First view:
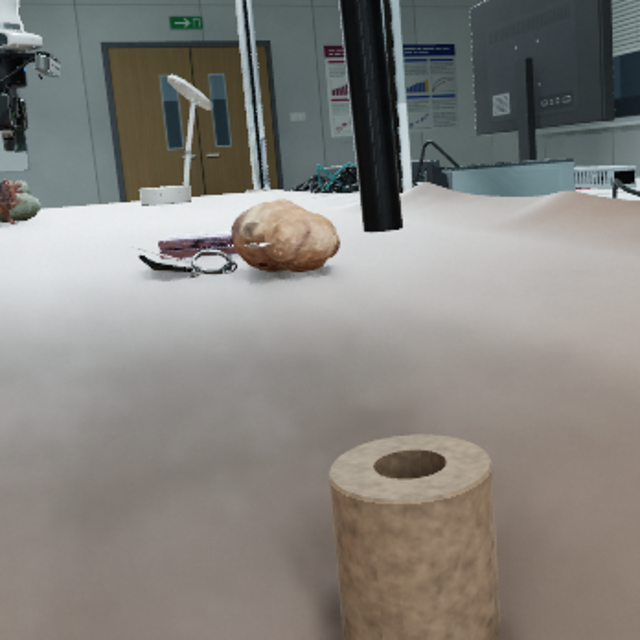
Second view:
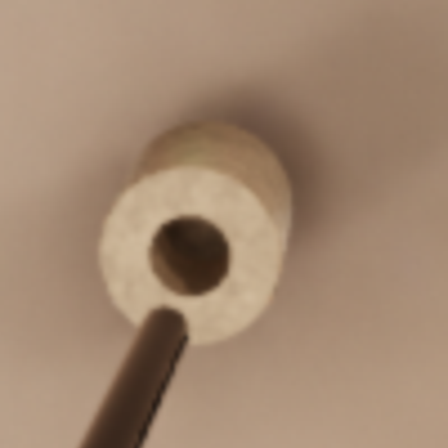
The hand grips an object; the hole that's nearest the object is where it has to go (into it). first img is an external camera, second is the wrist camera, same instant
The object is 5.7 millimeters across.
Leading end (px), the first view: (383, 229)
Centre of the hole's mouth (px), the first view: (410, 463)
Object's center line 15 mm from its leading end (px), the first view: (372, 124)
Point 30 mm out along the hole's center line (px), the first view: (396, 267)
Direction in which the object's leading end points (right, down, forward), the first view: [0.10, 0.98, 0.17]
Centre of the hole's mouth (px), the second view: (189, 256)
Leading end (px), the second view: (165, 330)
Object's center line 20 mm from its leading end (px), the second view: (139, 385)
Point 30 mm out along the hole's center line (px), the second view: (165, 328)
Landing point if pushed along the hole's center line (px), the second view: (194, 244)
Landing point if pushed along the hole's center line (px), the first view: (400, 462)
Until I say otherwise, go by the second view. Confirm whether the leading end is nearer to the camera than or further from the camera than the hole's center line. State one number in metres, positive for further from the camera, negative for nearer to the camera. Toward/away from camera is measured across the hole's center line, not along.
-0.0017
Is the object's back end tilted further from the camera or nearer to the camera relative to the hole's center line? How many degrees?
1 degree nearer
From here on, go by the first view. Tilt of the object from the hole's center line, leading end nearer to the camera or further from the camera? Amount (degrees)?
1 degree further
